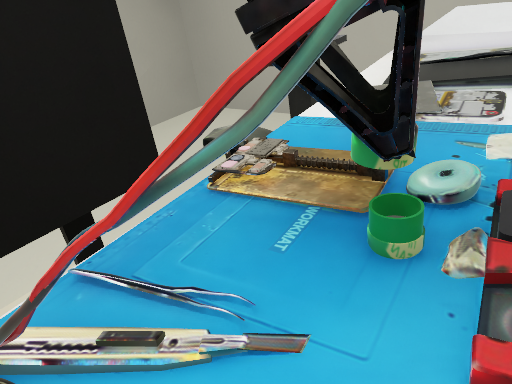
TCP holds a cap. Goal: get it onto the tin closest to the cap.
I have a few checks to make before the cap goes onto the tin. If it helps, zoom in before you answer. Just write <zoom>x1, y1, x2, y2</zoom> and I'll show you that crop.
<zoom>320, 100, 480, 260</zoom>
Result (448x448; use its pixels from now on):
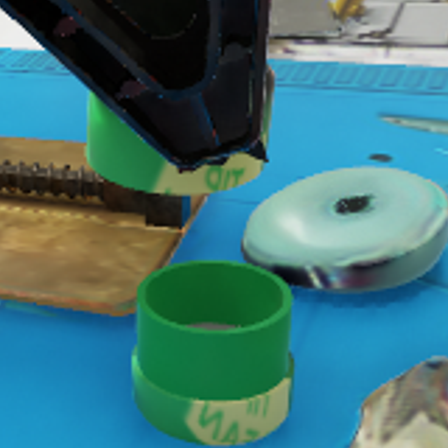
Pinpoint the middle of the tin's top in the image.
(212, 294)
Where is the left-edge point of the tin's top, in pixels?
(135, 293)
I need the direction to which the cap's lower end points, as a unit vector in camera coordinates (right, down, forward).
[0.09, 0.86, 0.50]
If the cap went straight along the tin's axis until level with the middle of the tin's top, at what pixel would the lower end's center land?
(174, 277)
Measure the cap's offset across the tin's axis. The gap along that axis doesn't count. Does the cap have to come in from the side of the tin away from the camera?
Yes
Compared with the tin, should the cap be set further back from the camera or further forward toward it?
Further forward
